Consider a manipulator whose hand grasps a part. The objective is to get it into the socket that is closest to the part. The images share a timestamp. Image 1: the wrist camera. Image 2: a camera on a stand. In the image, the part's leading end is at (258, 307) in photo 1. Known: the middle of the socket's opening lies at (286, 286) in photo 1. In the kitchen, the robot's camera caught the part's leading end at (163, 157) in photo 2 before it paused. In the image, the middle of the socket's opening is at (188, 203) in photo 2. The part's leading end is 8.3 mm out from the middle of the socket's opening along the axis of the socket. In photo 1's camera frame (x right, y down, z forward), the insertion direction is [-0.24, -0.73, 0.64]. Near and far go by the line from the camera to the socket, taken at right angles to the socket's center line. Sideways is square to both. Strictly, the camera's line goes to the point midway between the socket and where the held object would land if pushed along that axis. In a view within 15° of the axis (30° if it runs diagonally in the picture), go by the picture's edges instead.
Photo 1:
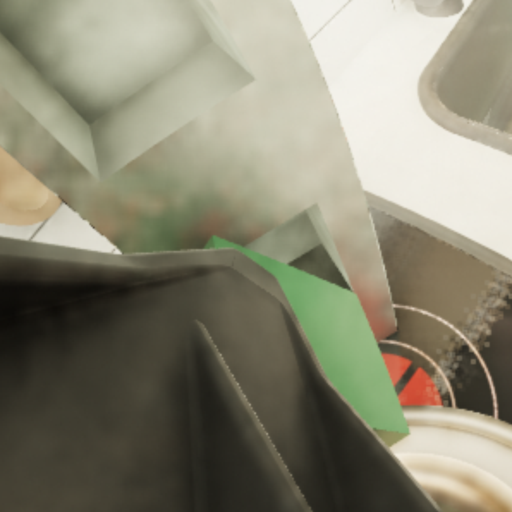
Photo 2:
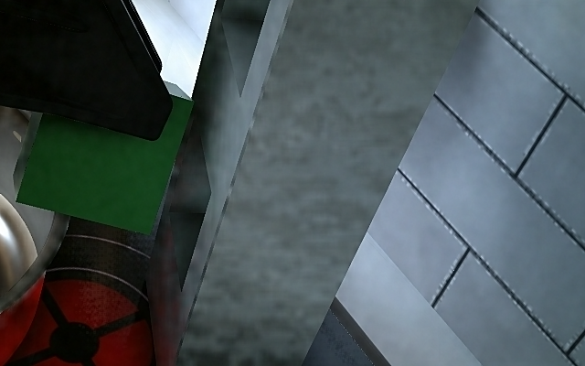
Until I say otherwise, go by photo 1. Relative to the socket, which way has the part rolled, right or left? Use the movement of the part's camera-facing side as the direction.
Left
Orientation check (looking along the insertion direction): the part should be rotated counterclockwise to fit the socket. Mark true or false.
False
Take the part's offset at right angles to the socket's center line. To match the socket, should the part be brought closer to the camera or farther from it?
Farther
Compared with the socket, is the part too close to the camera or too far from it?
Too close
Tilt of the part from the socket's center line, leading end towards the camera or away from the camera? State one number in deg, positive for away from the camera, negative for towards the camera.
+10
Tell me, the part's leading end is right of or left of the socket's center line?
Left
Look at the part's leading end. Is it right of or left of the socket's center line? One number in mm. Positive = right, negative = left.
-8
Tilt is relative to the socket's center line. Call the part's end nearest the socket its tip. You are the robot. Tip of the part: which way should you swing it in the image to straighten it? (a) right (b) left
b
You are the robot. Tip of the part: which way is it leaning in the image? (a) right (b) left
a
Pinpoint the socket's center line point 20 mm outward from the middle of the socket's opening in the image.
(319, 350)
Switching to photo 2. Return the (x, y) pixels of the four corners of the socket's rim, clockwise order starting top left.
(195, 111), (211, 193), (181, 292), (168, 212)
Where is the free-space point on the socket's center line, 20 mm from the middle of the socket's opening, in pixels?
(118, 201)
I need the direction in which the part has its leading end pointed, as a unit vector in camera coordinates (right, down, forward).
[0.90, 0.26, 0.36]
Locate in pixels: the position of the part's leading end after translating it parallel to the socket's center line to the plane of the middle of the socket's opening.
(192, 158)
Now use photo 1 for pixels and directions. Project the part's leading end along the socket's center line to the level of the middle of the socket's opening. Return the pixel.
(245, 280)
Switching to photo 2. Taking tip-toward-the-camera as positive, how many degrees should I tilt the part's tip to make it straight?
3 degrees
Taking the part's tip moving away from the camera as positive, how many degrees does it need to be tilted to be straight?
-3°
